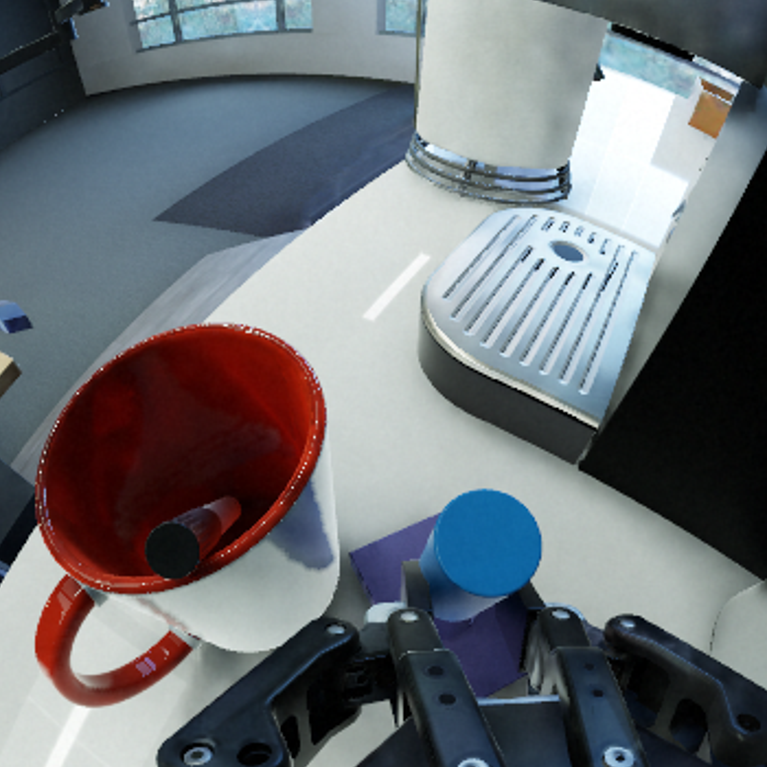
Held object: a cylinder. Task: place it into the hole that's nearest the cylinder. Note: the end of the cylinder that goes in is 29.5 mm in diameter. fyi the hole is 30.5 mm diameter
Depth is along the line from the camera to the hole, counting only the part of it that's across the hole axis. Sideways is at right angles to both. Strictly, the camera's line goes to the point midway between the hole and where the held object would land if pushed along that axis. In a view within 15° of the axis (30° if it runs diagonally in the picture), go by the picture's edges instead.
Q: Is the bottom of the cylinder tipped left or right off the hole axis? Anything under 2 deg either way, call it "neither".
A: left
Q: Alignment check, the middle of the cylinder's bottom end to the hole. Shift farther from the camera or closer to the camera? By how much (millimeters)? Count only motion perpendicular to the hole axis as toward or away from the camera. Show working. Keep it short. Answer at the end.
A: Bottom at (452, 582), hole at (440, 604)
Gap along the axis ≈ 22.4 mm
Pushed straight in, it lands at (444, 599)
Its miss has a component of 6.3 px farther from the camera
Scale that way ≈ 2.29 px/mm
Offset = 6.3 / 2.29 = 2.8 mm
=> closer, 2.8 mm
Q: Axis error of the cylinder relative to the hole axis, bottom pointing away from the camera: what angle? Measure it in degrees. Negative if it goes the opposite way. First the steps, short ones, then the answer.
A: If it were straight, the cylinder would be seen about 20° from end-on
It's seen about 14° from end-on
Its upper end leans 20 - 14 = 6° closer to the camera, so its bottom points farther from the camera
=> 6
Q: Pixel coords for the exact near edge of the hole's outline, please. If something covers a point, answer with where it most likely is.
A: (425, 636)
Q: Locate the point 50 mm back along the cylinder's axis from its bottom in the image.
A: (481, 549)
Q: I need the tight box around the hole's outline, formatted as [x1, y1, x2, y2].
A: [404, 570, 476, 640]
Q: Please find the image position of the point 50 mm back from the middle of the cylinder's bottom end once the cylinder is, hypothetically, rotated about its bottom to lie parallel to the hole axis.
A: (477, 526)
